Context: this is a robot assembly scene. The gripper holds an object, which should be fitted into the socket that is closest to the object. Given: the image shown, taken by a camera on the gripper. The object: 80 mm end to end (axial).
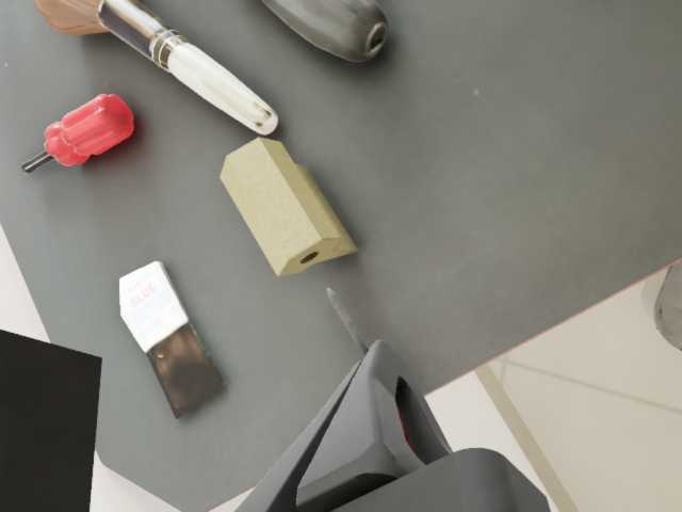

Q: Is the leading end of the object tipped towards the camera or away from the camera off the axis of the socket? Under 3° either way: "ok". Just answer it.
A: ok
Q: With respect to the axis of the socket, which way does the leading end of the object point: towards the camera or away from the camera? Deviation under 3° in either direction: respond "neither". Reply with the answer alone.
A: neither
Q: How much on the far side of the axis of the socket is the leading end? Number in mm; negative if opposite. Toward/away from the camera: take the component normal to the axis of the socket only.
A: -9
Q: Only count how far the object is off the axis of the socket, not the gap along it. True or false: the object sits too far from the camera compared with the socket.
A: False
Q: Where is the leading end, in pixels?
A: (327, 288)
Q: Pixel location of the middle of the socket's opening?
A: (309, 257)
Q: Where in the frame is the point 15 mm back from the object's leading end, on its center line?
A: (350, 326)
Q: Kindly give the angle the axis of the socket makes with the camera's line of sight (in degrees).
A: 76
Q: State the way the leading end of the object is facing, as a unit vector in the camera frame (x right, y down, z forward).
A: [-0.51, -0.83, 0.23]
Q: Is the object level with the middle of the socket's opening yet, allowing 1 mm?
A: no
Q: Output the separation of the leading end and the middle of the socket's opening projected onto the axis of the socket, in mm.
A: 14
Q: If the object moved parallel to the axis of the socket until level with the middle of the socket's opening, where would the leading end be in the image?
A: (305, 252)
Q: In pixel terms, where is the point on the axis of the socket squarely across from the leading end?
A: (330, 291)
